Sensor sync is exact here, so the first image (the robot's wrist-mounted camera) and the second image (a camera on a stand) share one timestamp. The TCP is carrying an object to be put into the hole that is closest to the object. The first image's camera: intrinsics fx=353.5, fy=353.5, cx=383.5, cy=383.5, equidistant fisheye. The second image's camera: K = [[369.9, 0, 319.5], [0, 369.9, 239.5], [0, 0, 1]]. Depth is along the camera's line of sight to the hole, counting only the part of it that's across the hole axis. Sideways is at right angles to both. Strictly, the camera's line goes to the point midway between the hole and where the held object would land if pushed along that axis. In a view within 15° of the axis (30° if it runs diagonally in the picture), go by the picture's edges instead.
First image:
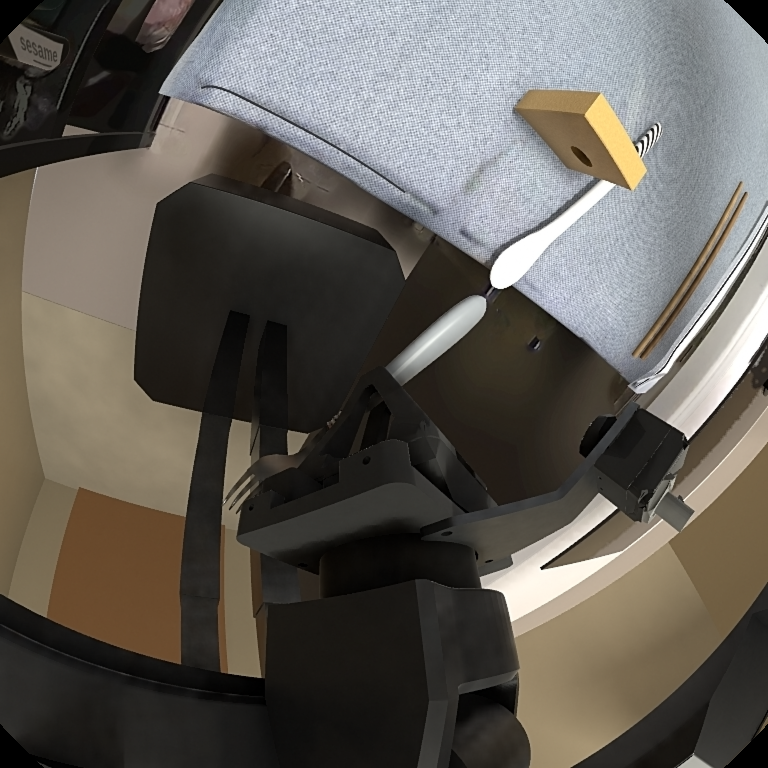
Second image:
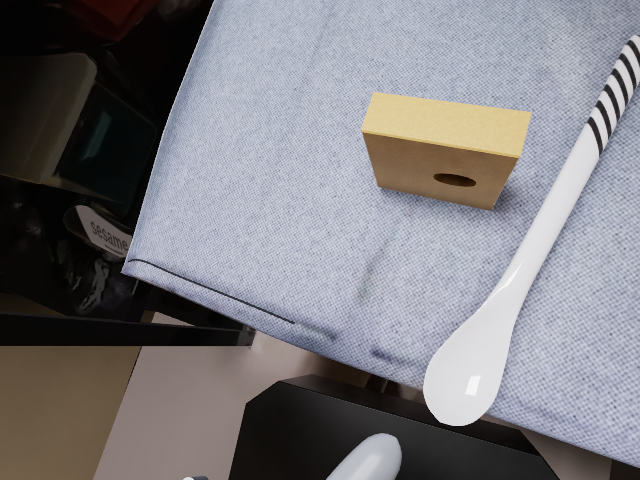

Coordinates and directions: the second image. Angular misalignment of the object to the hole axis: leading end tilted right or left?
right

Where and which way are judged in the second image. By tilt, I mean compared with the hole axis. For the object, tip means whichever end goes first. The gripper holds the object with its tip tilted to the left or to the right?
The tip is tilted to the right.

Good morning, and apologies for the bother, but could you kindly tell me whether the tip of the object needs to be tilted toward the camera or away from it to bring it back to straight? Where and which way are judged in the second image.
Toward

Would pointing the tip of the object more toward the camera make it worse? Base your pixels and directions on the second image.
No

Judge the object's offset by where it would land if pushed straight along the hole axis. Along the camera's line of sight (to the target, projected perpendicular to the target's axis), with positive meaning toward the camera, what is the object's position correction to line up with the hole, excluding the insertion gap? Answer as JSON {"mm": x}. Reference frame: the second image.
{"mm": -1.6}

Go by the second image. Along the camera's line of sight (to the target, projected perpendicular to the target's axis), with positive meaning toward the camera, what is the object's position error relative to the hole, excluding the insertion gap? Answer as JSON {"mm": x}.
{"mm": 1.6}
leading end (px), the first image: (485, 298)
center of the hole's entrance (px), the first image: (581, 156)
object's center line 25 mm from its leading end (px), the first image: (451, 327)
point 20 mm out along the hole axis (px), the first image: (562, 182)
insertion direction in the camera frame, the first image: [0.54, -0.72, -0.43]
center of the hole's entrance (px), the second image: (454, 180)
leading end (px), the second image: (396, 437)
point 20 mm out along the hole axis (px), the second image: (441, 225)
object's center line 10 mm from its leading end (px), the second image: (377, 460)
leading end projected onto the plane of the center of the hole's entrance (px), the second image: (466, 180)
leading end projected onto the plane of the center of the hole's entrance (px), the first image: (587, 162)
